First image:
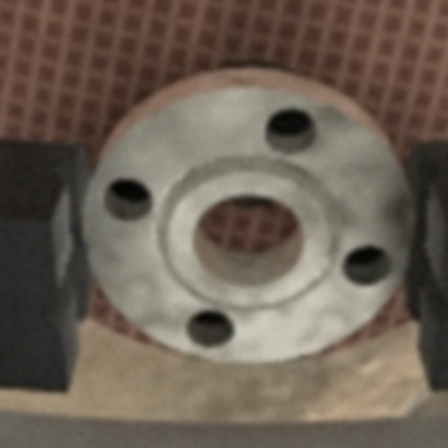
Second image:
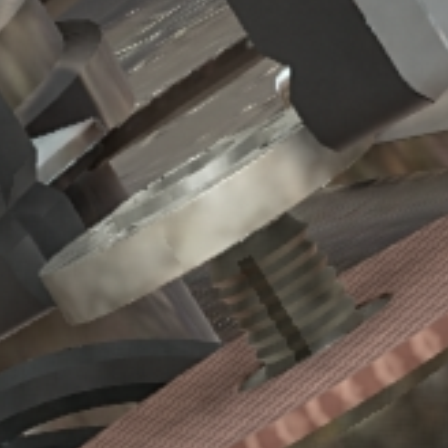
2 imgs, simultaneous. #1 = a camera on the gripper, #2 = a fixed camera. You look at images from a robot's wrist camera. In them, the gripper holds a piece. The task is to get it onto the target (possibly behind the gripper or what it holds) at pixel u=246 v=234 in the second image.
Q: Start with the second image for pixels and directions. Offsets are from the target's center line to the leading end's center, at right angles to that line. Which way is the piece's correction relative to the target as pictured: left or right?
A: Right

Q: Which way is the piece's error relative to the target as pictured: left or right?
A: Left

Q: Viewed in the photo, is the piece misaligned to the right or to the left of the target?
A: Left

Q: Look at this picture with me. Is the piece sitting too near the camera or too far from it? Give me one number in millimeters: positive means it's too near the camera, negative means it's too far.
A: +2.9 mm

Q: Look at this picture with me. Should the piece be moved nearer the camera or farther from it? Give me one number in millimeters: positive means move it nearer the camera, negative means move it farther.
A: -2.9 mm
